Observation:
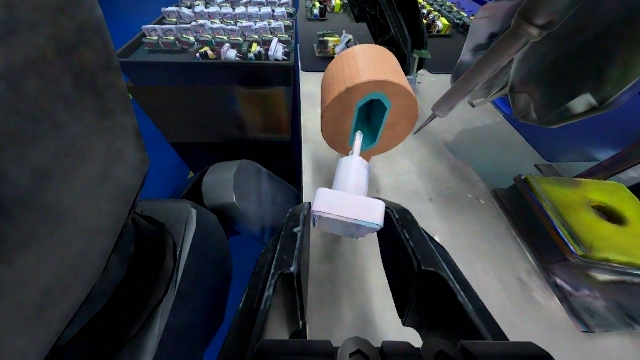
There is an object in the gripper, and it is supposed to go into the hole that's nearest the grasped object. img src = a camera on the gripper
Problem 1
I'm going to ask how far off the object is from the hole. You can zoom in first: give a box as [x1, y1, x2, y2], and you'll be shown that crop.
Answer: [230, 20, 450, 240]
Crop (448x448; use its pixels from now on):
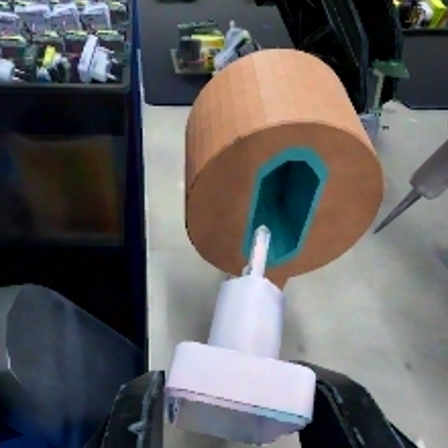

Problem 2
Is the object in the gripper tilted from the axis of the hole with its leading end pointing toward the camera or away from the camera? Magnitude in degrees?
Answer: toward, 9 degrees

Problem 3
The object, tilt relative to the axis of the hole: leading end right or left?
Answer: right

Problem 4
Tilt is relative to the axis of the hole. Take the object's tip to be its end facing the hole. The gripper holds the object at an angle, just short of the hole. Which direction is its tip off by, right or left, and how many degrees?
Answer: Right, 16 degrees

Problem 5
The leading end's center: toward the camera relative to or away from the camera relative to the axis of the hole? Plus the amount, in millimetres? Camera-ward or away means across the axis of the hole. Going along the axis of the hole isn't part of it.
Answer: toward, 3.9 mm

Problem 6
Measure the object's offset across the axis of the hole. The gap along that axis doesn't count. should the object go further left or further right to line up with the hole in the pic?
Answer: further right

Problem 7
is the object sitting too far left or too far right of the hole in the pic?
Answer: too far left

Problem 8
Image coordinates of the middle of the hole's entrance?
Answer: [280, 216]

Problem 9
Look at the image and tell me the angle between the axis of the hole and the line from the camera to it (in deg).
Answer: 41 degrees

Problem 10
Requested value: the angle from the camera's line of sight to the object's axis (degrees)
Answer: 56 degrees

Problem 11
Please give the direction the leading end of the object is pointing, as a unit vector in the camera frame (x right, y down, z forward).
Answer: [0.22, -0.90, 0.37]

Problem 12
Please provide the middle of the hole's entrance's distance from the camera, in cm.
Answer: 12.6 cm

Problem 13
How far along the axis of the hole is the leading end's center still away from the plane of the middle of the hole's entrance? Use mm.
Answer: 15.1 mm

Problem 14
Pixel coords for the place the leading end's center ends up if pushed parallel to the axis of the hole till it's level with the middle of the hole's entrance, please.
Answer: [250, 212]
